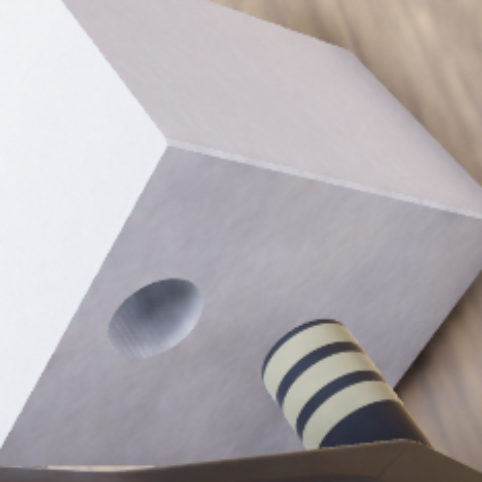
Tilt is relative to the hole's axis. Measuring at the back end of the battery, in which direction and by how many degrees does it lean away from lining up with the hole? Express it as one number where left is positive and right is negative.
+2°
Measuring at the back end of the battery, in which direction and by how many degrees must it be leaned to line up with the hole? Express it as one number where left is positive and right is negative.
-2°
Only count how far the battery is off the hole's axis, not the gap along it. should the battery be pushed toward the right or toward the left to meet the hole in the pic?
toward the left
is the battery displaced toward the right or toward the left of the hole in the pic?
toward the right
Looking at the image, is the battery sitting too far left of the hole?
No
